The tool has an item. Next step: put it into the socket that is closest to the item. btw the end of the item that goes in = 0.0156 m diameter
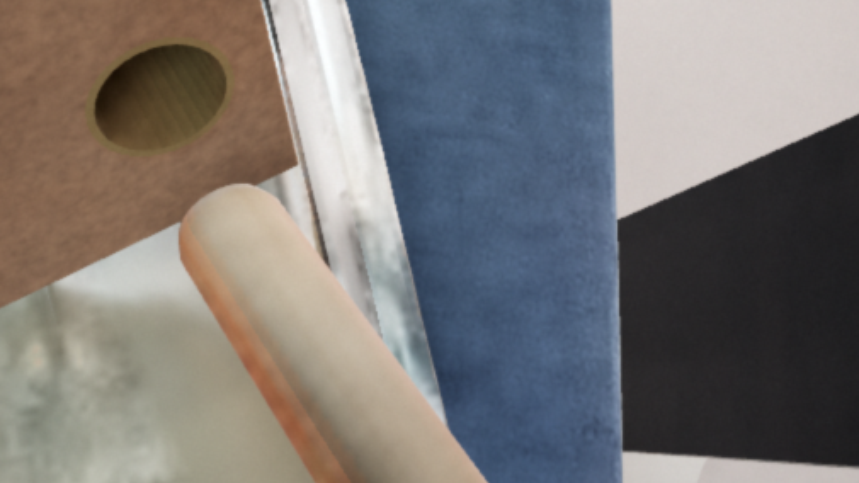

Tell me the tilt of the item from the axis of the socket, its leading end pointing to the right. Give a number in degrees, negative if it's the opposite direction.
-3
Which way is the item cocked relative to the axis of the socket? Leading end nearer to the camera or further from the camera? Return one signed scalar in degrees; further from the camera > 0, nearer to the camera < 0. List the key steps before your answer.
If it were straight, the item would be seen about 54° from end-on
It's seen about 52° from end-on
Its tail end leans 54 - 52 = 2° nearer to the camera, so its leading end points further from the camera
Final answer: 2
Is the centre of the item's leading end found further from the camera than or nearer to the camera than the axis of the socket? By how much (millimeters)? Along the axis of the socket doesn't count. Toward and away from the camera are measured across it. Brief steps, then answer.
Leading end at (217, 210), socket at (163, 99)
Gap along the axis ≈ 25.7 mm
Pushed straight in, it lands at (151, 95)
Its miss has a component of 8.8 px nearer to the camera
Scale that way ≈ 4.6 px/mm
Offset = 8.8 / 4.6 = 1.9 mm
Final answer: 1.9 mm nearer
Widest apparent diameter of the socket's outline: 138 px
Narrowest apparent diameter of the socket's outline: 98 px
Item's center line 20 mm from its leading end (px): (286, 313)
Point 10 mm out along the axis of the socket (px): (187, 141)
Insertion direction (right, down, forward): [-0.51, -0.70, 0.50]
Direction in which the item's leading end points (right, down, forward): [-0.56, -0.65, 0.52]
